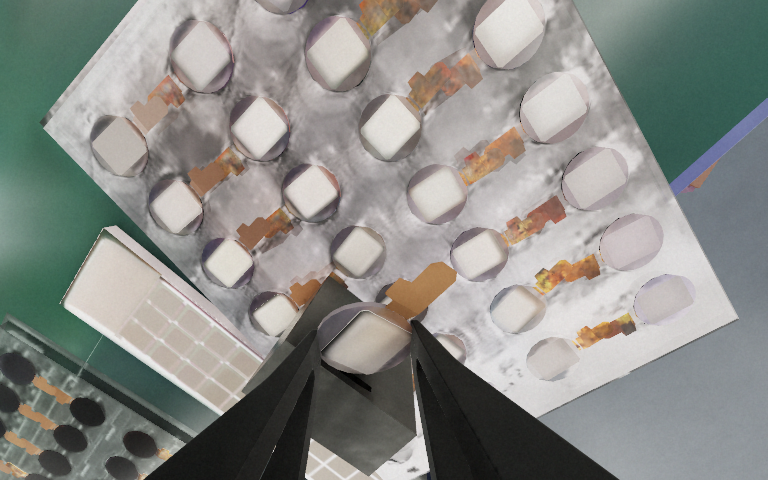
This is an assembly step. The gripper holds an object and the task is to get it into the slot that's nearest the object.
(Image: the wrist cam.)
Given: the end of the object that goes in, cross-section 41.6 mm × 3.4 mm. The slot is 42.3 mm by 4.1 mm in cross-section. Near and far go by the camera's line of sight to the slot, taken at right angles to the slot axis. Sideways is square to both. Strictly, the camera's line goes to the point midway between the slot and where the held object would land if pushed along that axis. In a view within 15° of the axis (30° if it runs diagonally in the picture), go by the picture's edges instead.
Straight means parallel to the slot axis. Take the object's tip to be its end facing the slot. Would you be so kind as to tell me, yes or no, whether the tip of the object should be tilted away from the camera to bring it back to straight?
No

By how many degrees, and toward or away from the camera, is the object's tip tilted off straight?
10 degrees, away from the camera.

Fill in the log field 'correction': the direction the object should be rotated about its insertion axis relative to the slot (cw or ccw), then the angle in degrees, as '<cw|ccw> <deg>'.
cw 14

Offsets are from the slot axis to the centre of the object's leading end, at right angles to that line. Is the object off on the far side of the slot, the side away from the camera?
No
